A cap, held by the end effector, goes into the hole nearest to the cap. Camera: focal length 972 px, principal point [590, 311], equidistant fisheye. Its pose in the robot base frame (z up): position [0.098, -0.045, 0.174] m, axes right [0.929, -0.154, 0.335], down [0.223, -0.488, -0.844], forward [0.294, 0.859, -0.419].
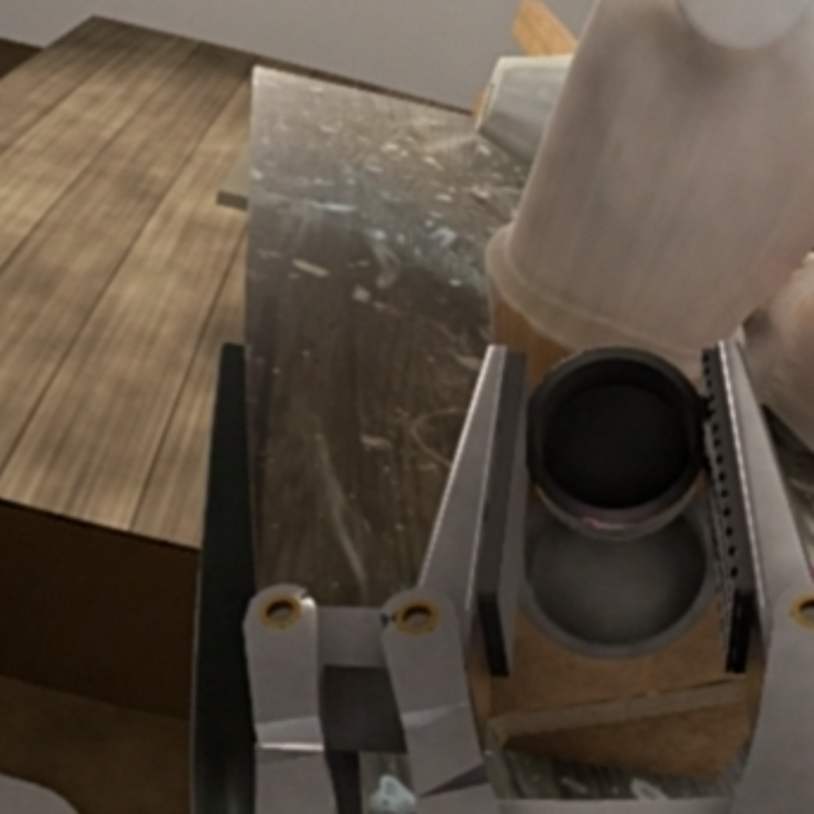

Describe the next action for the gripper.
Swing the cap's tail end 9° away from the viewer, pivoting on its leading end. Move the cap 4.1 mm to the left and 18.3 mm toward the viewer. Then push it straight in.

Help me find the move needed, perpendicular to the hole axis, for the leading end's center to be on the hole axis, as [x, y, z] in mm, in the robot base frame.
[-0.4, -16.2, -9.4]

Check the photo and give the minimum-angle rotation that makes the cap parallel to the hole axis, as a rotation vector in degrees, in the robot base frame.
[-7, -1, -5]

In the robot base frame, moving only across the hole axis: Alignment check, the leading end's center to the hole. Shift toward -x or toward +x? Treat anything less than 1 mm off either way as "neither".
neither

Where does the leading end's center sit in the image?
[616, 457]

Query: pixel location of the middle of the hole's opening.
[615, 556]

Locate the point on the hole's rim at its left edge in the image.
[524, 572]

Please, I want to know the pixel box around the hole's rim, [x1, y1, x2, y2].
[523, 472, 707, 645]

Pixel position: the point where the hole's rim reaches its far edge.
[599, 473]

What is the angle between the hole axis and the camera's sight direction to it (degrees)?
19°

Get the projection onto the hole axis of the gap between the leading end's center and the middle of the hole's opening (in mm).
8.0 mm

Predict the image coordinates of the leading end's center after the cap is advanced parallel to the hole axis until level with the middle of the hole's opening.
[619, 472]
